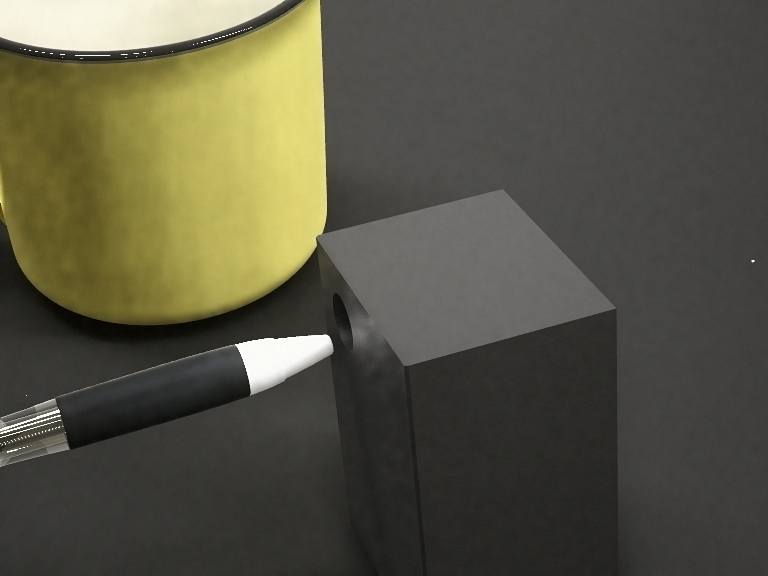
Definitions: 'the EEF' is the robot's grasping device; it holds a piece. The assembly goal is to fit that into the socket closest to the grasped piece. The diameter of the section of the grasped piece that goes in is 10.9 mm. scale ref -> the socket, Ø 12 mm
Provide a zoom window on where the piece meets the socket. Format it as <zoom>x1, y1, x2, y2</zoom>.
<zoom>150, 210, 440, 500</zoom>
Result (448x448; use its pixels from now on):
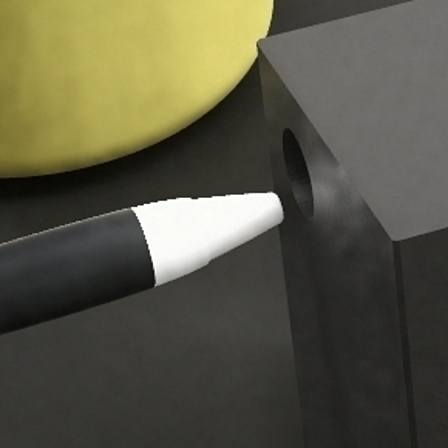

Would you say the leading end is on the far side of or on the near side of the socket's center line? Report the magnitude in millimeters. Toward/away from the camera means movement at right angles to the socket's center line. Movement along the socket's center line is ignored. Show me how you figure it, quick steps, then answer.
Leading end at (279, 206), socket at (298, 173)
Gap along the axis ≈ 2.9 mm
Pushed straight in, it lands at (300, 201)
Its miss has a component of 4.8 px to the far side
Scale that way ≈ 1.73 px/mm
Offset = 4.8 / 1.73 = 2.8 mm
=> 2.8 mm to the far side

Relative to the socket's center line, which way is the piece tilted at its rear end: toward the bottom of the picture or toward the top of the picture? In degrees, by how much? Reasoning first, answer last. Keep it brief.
Leading end at (279, 206)
30 mm back along its center line: (52, 274)
If it were straight, that would be at (51, 267)
The difference has a component of 6.5 px toward the bottom of the picture
At about 8.03 px/mm, that's 6.5 / 8.03 = 0.8 mm
Its rear end leans asin(0.8 / 30) = 2° that way, so its leading end points toward the top of the picture
=> 2° down

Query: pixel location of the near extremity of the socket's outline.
(308, 170)

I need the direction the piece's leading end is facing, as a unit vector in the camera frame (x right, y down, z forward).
[0.93, -0.27, 0.25]
